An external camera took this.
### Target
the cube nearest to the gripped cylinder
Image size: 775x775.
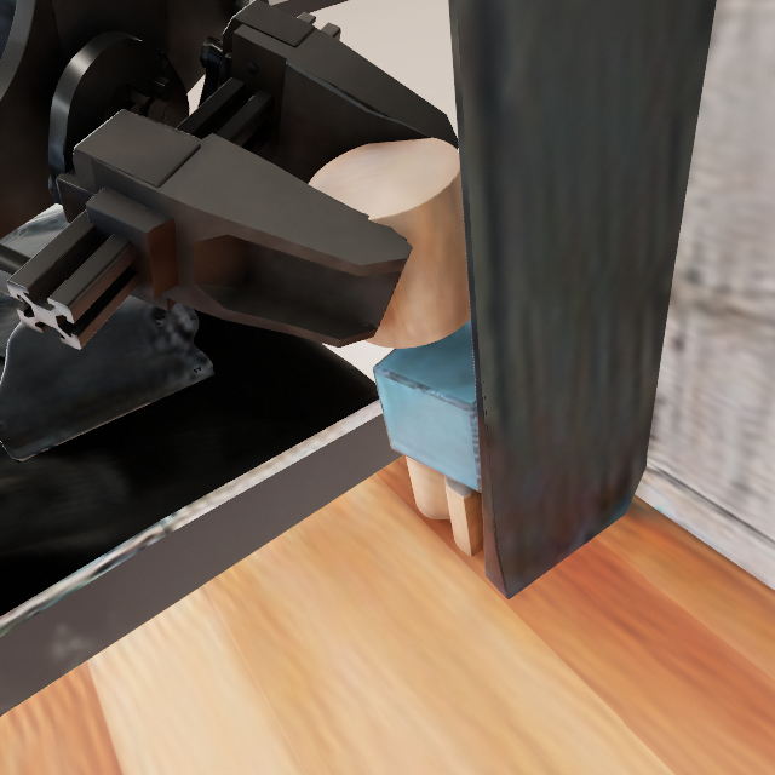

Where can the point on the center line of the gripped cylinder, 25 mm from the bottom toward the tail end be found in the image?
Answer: [387, 198]
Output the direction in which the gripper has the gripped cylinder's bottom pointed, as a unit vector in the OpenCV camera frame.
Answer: [0.23, 0.68, 0.70]
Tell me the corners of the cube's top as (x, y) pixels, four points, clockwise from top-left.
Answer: [368, 367], [444, 301], [548, 332], [474, 410]
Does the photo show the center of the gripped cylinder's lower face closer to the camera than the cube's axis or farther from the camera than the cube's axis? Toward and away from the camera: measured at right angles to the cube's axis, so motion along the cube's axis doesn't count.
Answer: Closer
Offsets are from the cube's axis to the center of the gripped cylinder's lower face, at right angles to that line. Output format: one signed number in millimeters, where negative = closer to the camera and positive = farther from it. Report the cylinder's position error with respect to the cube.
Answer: -2.7
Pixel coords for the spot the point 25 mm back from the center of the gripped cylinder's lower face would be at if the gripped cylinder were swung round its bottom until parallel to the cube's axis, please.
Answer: [394, 191]
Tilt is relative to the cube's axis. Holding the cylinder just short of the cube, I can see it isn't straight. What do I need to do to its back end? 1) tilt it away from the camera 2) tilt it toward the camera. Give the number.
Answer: 1
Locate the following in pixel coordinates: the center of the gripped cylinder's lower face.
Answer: [413, 301]
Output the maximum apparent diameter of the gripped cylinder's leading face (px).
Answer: 137 px
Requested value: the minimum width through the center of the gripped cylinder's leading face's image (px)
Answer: 84 px
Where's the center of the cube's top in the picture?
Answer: [457, 349]
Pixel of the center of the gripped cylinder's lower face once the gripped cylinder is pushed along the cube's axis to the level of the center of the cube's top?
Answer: [423, 362]
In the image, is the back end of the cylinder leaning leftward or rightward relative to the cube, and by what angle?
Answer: Leftward, 3°
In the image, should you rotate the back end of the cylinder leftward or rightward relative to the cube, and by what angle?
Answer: Rightward, 3°
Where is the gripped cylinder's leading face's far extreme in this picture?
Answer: [408, 263]
